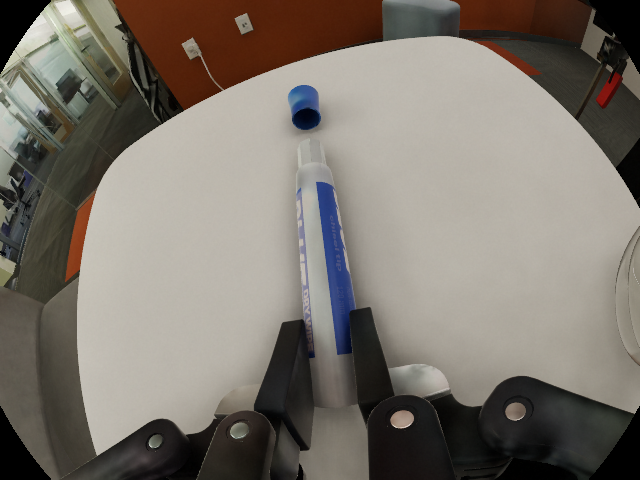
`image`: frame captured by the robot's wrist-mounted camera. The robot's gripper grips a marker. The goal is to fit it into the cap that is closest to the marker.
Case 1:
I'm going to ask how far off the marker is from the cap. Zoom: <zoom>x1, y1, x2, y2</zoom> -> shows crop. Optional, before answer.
<zoom>260, 80, 390, 210</zoom>
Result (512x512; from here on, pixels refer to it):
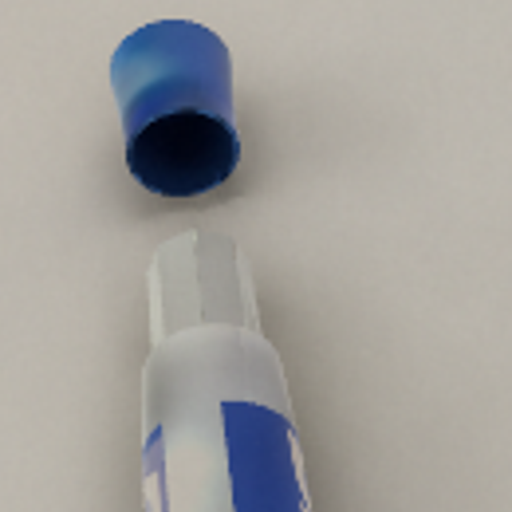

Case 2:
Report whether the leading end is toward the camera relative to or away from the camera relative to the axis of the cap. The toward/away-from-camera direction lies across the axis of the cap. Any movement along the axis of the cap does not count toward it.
Away

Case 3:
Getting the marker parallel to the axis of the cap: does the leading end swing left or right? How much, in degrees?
Left, 1°

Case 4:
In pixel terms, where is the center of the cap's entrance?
[183, 153]

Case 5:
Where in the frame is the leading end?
[198, 267]

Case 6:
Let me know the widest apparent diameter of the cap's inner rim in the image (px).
104 px

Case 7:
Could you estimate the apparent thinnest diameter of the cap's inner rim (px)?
79 px

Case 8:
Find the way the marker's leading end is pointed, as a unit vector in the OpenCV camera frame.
[-0.10, -0.88, 0.47]

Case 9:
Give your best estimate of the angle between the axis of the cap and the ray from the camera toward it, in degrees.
36°

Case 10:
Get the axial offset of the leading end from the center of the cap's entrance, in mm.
19.8 mm

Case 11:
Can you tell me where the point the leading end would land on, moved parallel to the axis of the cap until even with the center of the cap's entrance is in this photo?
[184, 176]
